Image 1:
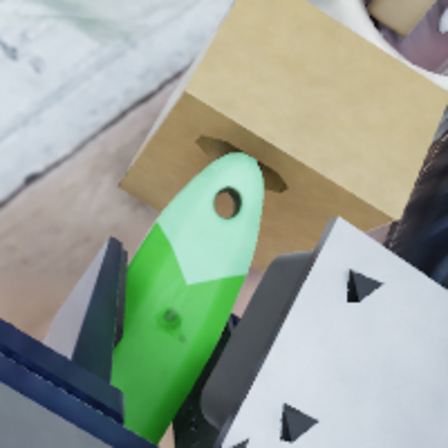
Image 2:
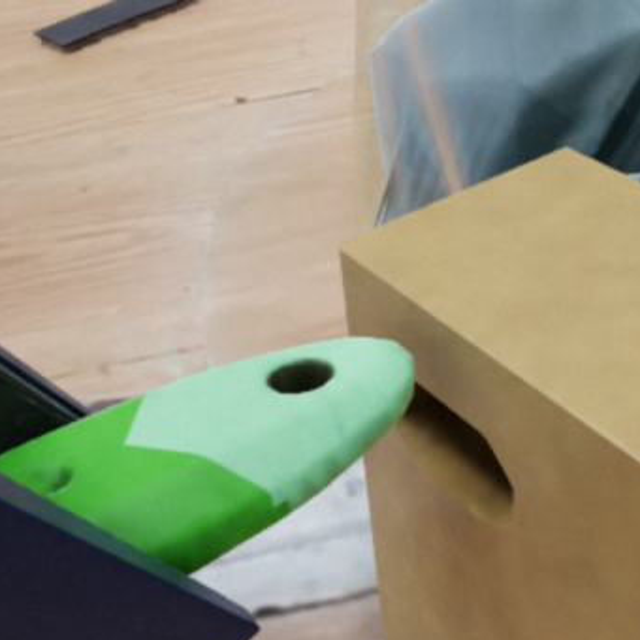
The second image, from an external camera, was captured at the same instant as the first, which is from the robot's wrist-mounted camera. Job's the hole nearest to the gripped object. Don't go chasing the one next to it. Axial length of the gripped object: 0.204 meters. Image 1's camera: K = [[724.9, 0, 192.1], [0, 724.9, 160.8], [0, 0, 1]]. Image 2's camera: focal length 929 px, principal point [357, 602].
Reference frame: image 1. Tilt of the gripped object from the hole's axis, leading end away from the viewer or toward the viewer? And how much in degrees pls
0°

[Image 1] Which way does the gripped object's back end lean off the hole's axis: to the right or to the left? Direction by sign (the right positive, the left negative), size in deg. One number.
0

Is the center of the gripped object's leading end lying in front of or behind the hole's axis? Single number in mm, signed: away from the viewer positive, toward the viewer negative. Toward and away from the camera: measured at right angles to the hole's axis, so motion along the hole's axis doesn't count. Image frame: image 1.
-17.2

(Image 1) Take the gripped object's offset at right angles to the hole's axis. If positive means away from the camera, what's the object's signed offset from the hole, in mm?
-17.2 mm
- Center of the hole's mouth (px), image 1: [241, 164]
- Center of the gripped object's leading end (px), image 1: [247, 157]
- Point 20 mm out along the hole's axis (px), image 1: [211, 223]
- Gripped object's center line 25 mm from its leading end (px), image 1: [205, 237]
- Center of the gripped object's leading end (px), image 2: [405, 360]
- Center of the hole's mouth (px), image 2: [448, 451]
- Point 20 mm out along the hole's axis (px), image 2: [334, 511]
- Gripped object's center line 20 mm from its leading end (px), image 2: [278, 422]
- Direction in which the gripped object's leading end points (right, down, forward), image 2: [0.83, -0.48, 0.29]
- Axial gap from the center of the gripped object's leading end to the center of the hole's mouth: 4.8 mm
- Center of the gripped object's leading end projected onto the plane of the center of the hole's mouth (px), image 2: [434, 346]
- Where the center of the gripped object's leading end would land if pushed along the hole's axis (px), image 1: [255, 142]
